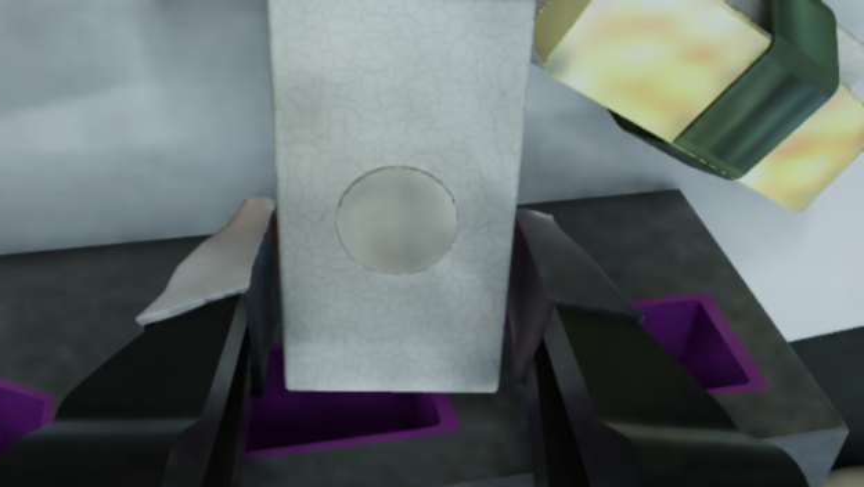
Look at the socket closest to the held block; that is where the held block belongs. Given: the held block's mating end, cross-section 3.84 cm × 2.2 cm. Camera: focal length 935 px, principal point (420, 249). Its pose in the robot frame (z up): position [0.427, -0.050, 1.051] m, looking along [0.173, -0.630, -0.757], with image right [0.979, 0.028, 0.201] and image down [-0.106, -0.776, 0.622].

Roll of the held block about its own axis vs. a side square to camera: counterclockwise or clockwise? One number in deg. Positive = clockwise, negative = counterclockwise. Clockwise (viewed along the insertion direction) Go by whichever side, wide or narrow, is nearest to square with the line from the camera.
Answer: -1
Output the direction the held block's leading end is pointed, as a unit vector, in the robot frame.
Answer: [-0.04, -0.99, 0.15]
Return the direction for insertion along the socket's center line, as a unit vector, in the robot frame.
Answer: [0.00, -1.00, 0.00]
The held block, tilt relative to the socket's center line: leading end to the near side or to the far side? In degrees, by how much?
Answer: near side, 9 degrees
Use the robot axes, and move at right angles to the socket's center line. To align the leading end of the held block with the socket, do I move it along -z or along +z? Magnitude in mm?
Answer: -z, 2.6 mm
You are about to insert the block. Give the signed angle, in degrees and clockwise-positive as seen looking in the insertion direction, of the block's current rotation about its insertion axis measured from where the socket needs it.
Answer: +10°
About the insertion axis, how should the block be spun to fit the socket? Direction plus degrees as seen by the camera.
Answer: CCW 10°
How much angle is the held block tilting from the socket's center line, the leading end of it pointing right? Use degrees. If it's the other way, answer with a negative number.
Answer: -1
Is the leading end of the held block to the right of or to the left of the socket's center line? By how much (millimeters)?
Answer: right, 13.3 mm
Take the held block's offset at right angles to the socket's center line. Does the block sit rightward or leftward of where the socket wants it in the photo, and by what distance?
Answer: Rightward, 13.3 mm
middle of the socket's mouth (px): (323, 390)
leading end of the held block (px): (392, 357)
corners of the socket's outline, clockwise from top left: (212, 356), (415, 332), (441, 425), (216, 456)
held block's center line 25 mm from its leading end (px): (394, 243)
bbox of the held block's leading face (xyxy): [284, 322, 498, 395]
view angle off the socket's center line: 42 degrees
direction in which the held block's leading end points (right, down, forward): [-0.04, 0.86, 0.50]
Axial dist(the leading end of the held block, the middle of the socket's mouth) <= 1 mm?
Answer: no
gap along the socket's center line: 9.4 mm
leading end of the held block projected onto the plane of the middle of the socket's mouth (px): (391, 391)
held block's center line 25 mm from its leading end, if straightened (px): (393, 255)
